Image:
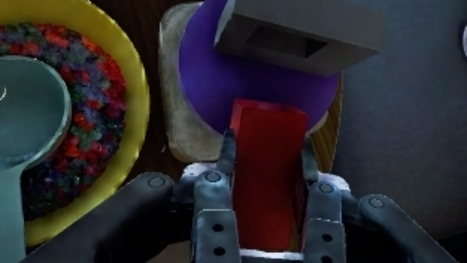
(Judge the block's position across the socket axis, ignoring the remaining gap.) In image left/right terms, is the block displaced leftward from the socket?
Yes
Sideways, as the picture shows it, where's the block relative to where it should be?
Too far left
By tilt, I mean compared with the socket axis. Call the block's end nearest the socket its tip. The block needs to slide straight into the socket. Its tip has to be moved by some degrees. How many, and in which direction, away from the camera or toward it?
16 degrees, away from the camera.
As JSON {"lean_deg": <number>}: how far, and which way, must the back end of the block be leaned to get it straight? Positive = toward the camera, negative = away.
{"lean_deg": 16}
